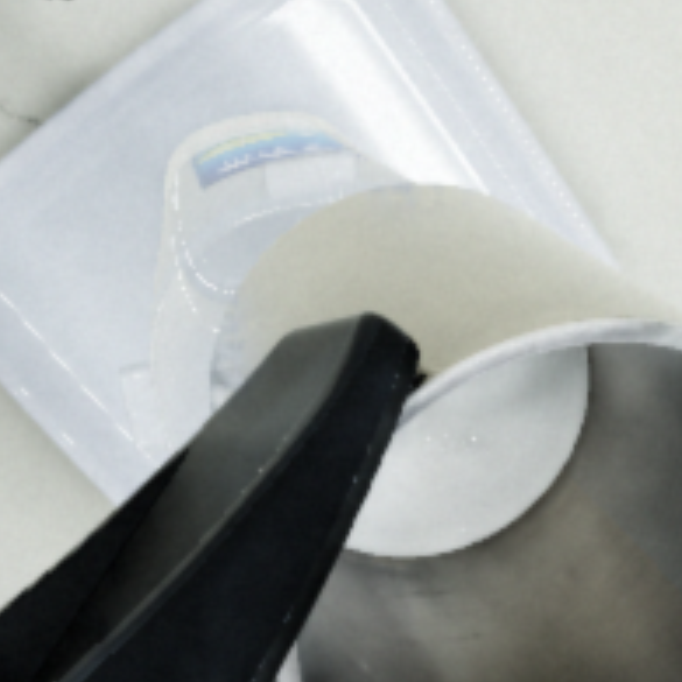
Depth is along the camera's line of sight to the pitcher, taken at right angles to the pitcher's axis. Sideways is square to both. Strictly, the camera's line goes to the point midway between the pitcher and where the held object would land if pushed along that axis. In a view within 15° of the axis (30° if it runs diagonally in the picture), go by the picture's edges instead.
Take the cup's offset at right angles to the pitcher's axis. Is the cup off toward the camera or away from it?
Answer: toward
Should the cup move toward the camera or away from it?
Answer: away
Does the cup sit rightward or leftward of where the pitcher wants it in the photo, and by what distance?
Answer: Rightward, 9.8 mm
